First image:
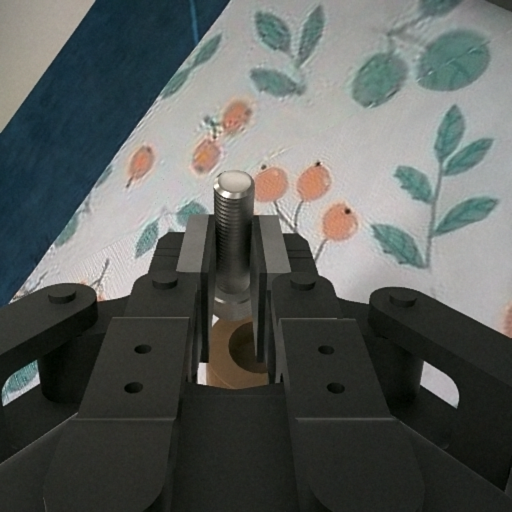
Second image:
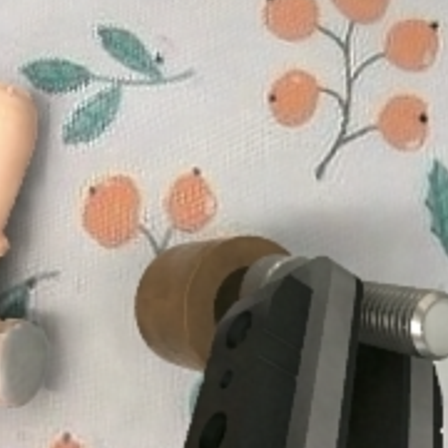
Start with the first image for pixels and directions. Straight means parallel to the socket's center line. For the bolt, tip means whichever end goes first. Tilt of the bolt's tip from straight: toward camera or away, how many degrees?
Away, 5°
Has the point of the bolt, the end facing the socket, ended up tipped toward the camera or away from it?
Away from it
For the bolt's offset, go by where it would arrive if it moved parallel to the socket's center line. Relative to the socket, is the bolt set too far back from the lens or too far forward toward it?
Too far forward toward the lens, 0.7 mm.
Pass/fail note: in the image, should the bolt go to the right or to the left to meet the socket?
To the right
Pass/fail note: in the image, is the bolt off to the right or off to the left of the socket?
Off to the left
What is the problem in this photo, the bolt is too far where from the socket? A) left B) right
A
